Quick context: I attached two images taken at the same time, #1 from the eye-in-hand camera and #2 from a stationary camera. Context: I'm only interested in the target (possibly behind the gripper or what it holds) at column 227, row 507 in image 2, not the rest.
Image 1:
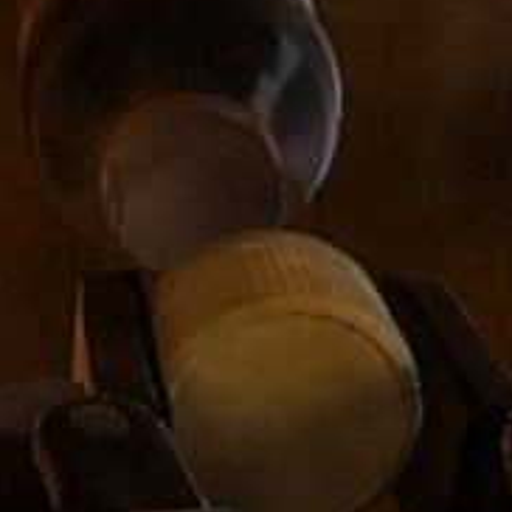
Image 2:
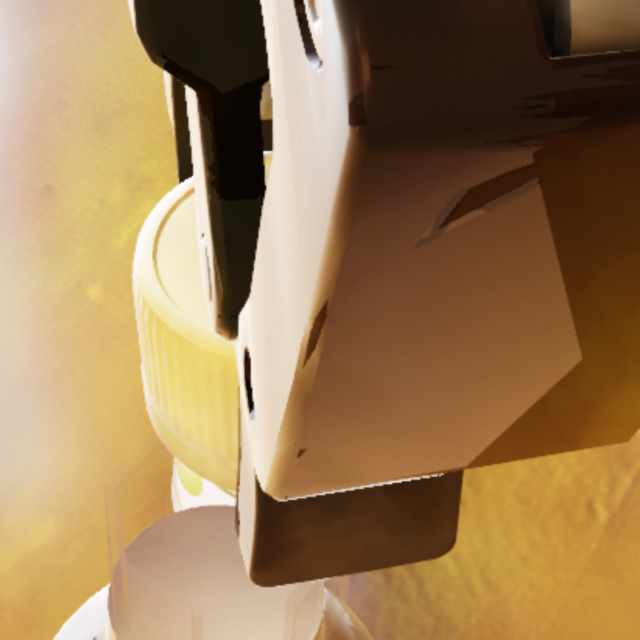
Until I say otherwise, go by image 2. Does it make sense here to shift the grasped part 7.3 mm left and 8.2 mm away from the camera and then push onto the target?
No. That move goes the wrong way. Tilt the grasped part's tail end 4° right, pivoting on its leading end. Shift the grasped part 7.3 mm left and 8.2 mm toward the camera. Then slide it straight on.
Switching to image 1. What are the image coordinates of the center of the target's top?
(208, 248)
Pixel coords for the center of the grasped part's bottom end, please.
(259, 356)
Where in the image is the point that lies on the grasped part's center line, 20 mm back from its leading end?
(285, 432)
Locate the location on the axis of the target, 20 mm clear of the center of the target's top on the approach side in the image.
(220, 317)
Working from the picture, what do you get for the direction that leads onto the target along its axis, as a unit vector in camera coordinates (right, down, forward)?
[0.05, -0.32, 0.95]
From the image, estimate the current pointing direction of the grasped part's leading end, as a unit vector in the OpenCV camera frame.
[0.00, -0.27, 0.96]
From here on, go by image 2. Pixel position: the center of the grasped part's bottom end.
(301, 379)
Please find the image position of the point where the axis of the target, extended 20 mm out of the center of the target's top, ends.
(230, 390)
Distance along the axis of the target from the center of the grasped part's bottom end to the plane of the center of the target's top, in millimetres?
12.3 mm
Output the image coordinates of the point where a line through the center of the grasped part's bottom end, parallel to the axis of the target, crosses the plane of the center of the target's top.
(296, 449)
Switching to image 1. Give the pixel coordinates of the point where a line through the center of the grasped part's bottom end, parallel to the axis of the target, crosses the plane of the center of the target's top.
(249, 313)
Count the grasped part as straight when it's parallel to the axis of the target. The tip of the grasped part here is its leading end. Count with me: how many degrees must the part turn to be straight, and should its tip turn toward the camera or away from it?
2 degrees, toward the camera.
